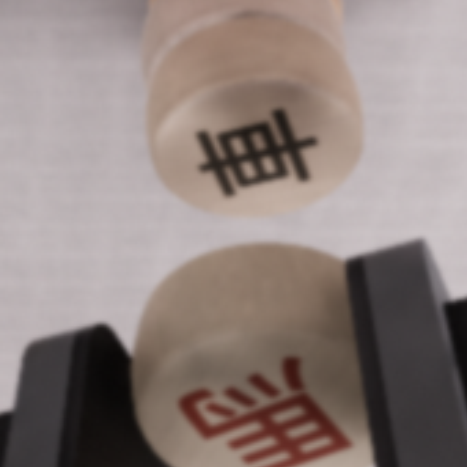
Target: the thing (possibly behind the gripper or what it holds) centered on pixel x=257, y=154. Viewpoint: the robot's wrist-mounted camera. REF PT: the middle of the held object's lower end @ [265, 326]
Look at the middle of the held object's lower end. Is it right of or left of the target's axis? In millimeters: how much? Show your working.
Leading end at [265, 326], target at [257, 154]
Gap along the axis ≈ 23.7 mm
Pushed straight on, it lands at [242, 142]
Its miss has a component of 13.4 px left
Scale that way ≈ 8.87 px/mm
Offset = 13.4 / 8.87 = 1.5 mm
Final answer: left, 1.5 mm
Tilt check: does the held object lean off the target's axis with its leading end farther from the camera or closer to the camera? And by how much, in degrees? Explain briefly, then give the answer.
Leading end at [265, 326]
10 mm back along its center line: [270, 415]
If it were straight, that would be at [276, 423]
The difference has a component of 7.6 px closer to the camera
At about 5.67 px/mm, that's 7.6 / 5.67 = 1.3 mm
Its tail end leans asin(1.3 / 10) = 7° that way, so its leading end points farther from the camera
Final answer: farther, 7 deg
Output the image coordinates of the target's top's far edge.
[265, 221]
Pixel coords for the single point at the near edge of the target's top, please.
[248, 79]
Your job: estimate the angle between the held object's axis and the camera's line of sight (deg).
50 deg
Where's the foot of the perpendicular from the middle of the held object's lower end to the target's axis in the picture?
[282, 338]
